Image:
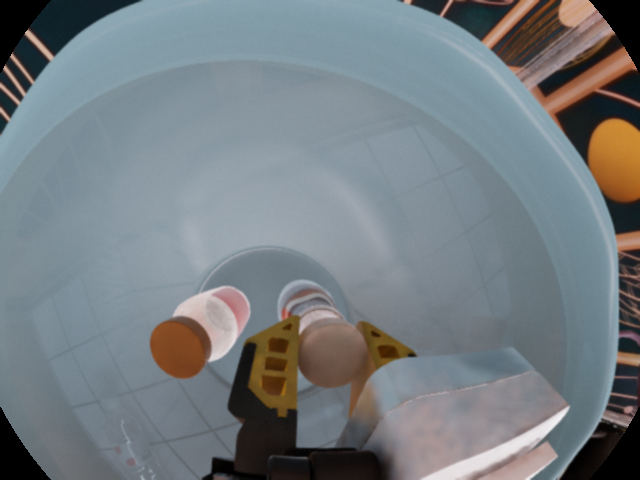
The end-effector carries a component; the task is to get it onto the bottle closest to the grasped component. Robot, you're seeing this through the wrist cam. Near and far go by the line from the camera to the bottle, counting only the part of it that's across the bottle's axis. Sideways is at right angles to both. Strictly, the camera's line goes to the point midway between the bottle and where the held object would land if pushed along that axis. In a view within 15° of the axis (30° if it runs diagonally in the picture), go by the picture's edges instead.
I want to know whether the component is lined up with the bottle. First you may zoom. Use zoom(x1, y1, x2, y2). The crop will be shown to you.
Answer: zoom(270, 280, 380, 390)
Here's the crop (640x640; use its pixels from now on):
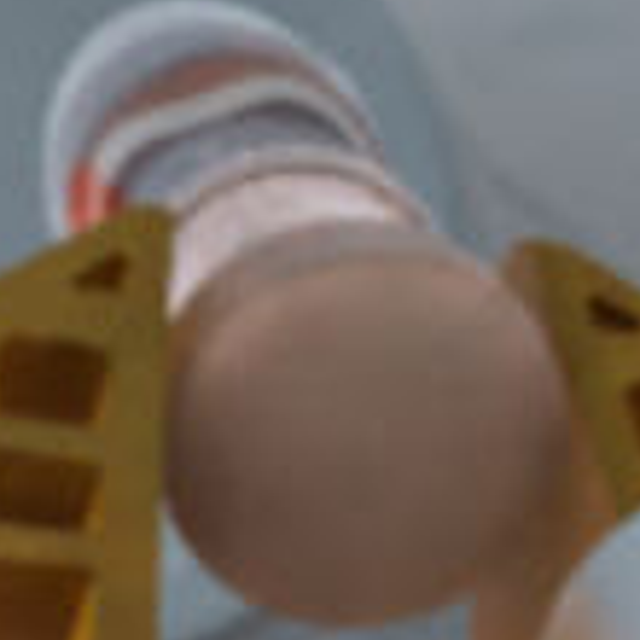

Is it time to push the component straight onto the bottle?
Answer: Yes. It's lined up and straight, so push it straight on.

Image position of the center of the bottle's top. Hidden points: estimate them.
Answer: [313, 351]

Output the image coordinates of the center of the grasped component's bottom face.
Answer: [345, 403]

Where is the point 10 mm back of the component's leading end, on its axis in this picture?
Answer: [364, 440]

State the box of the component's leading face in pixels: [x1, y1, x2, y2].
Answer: [149, 217, 534, 573]

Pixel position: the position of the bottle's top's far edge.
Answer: [388, 474]

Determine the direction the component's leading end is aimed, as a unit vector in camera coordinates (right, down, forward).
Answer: [-0.13, 0.09, 0.99]

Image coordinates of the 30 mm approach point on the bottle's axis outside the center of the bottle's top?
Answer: [372, 448]

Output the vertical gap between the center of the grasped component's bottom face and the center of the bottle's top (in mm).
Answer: 18.0

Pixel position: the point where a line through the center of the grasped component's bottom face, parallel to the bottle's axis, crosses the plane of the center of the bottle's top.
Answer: [313, 349]

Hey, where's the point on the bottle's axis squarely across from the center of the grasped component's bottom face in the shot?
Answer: [345, 405]
